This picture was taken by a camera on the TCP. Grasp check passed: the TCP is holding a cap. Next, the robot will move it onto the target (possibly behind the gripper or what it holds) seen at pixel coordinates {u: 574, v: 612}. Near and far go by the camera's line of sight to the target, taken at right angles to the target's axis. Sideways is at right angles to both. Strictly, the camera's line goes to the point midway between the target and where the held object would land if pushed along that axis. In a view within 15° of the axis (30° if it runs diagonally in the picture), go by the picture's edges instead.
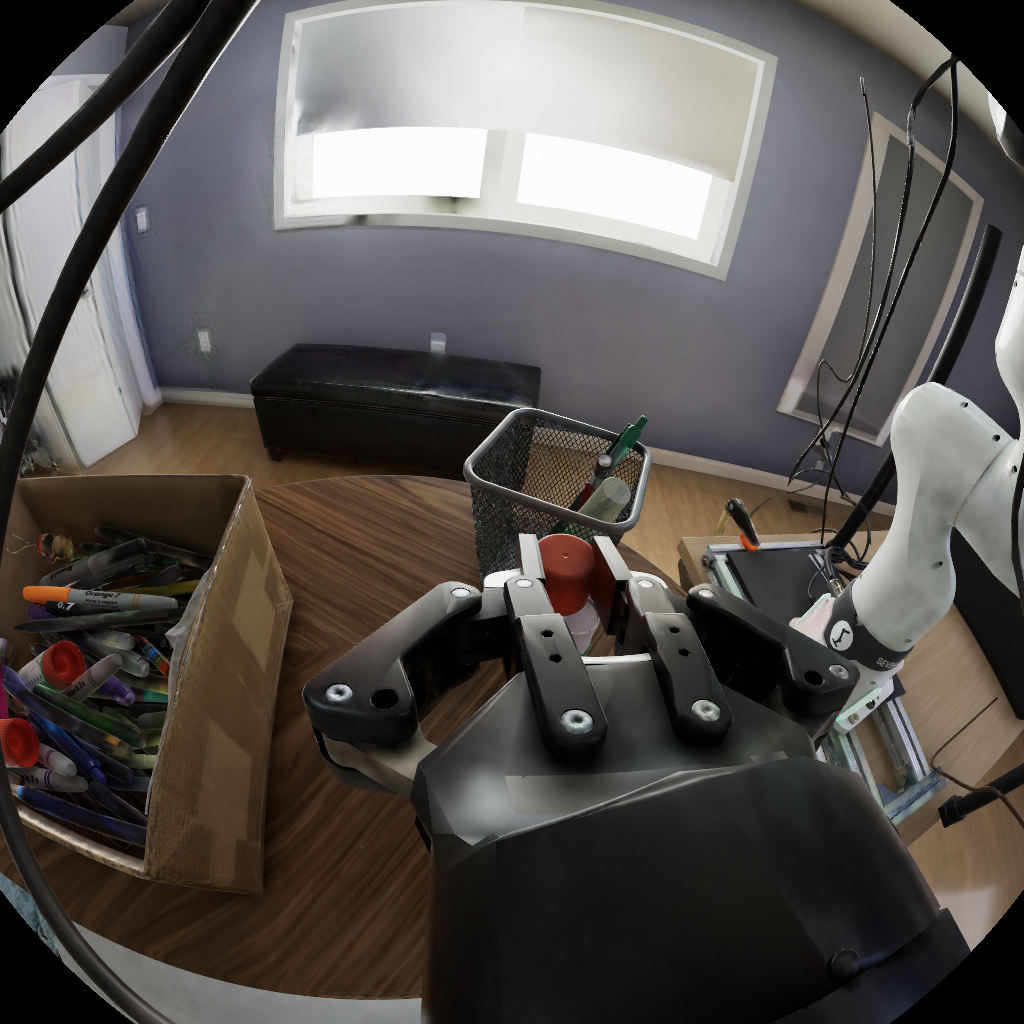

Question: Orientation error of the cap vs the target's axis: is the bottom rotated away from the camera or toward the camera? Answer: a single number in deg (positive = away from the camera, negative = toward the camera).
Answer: -0.3
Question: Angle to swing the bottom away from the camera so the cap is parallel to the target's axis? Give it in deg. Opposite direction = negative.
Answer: +0.3
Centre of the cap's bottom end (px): (557, 591)
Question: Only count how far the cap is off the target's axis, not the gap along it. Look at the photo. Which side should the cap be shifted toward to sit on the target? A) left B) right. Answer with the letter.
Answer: B
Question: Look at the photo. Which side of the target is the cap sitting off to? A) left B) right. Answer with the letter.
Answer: A
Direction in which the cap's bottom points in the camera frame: [-0.07, 0.77, 0.64]
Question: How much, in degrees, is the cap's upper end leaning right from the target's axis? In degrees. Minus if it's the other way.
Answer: -4.0
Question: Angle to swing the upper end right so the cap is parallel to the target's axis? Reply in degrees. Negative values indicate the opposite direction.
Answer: +4.0
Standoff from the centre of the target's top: 12 mm
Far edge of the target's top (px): (581, 593)
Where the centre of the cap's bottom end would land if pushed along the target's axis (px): (551, 608)
